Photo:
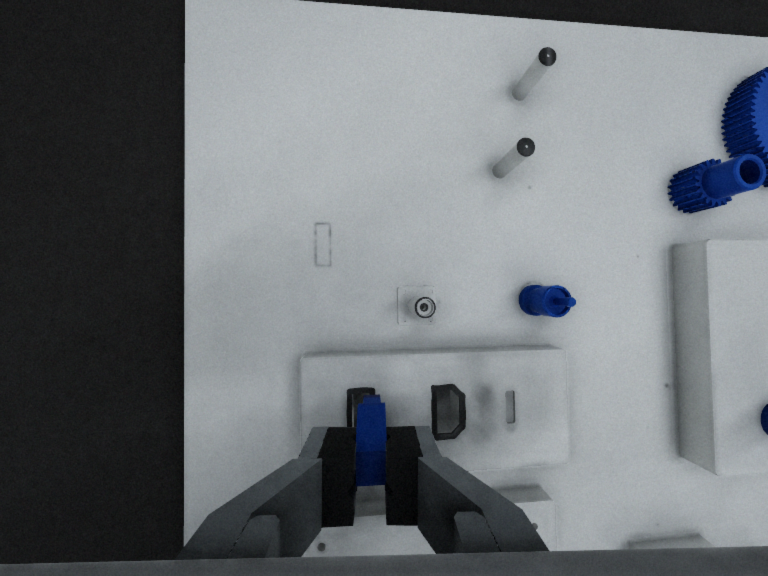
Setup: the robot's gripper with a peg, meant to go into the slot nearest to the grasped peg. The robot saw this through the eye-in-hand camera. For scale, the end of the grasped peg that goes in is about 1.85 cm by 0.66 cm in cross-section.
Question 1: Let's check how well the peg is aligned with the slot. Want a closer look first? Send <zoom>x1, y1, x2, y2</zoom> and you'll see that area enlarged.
<zoom>300, 360, 450, 510</zoom>
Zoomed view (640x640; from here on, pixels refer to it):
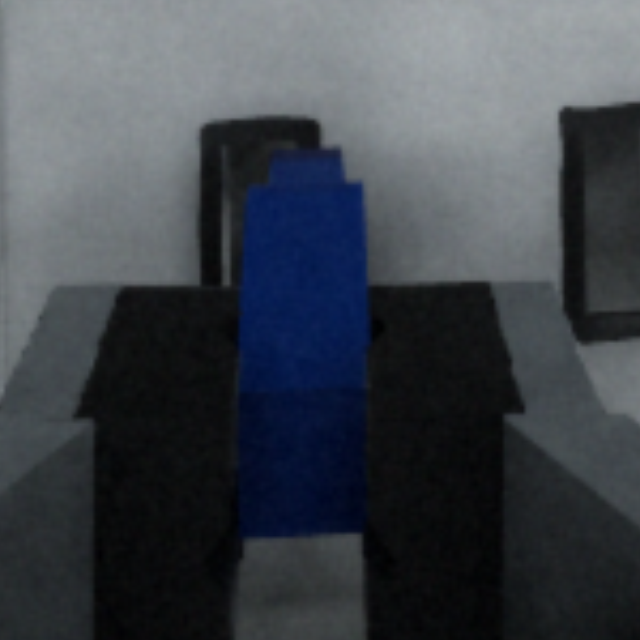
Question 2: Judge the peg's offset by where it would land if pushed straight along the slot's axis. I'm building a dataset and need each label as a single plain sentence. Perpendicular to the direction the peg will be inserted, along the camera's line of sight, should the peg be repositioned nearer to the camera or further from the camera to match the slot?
It should be repositioned further from the camera.
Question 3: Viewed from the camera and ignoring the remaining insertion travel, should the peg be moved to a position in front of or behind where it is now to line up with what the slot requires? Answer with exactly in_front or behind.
behind
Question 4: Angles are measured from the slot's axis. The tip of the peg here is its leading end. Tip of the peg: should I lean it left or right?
Left.
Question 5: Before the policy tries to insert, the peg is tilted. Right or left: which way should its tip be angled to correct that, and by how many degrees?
Left, 2 degrees
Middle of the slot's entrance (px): (261, 243)
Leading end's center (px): (308, 248)
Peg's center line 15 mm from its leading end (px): (307, 353)
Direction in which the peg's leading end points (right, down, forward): [-0.04, 0.00, 1.00]
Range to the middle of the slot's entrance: 11.4 cm
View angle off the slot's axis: 27 degrees
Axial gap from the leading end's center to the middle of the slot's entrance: 6 mm
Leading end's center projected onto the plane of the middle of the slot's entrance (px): (306, 218)
